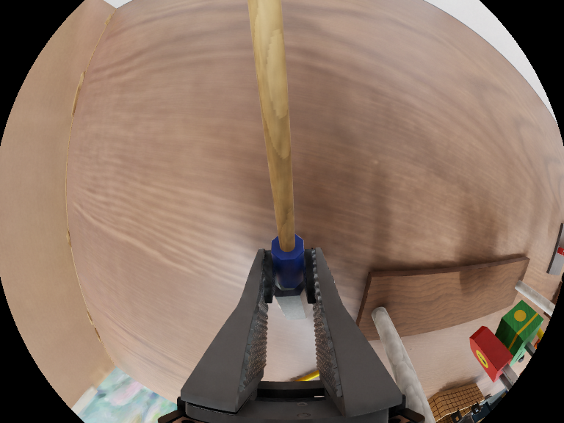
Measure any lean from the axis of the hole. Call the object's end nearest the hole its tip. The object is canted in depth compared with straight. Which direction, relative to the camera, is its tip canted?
Away from the camera
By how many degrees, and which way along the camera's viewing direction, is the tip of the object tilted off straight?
9° away from the camera
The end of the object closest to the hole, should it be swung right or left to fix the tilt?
It should be swung right.
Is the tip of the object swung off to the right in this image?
No.
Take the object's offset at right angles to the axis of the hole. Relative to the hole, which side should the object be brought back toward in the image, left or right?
Left
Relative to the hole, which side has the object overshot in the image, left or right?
Right
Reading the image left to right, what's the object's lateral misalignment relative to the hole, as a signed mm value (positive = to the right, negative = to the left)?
+1.8 mm
